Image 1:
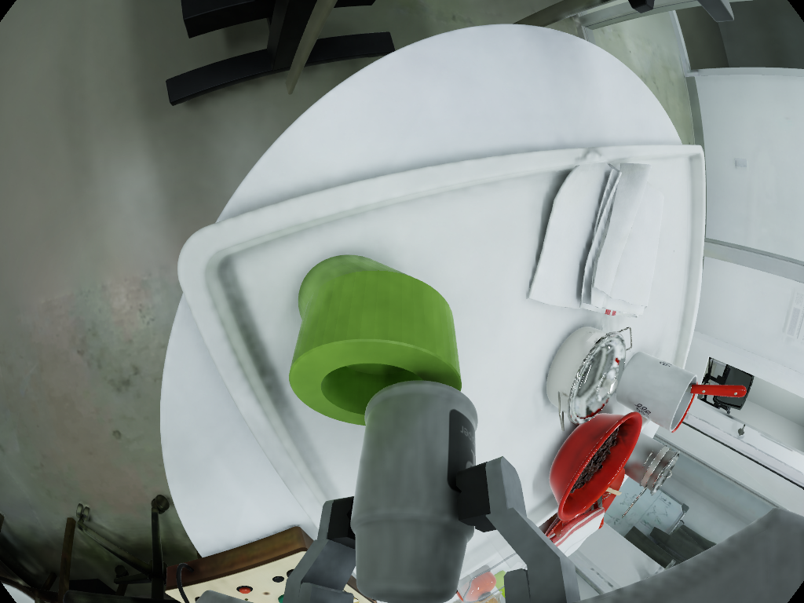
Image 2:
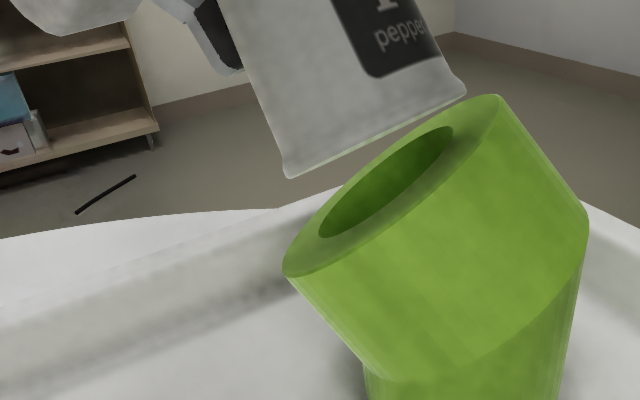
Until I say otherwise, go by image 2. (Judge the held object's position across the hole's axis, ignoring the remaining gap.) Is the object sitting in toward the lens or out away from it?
in

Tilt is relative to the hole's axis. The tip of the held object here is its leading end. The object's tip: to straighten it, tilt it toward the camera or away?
Away, by 9°.

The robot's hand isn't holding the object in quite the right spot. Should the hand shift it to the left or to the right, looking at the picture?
It should shift it to the left.

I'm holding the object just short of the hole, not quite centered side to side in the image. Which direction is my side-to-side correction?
Leftward.

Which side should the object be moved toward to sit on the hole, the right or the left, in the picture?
left

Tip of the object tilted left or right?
Left

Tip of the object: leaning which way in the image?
Left

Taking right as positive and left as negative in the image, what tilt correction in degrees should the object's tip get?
14°
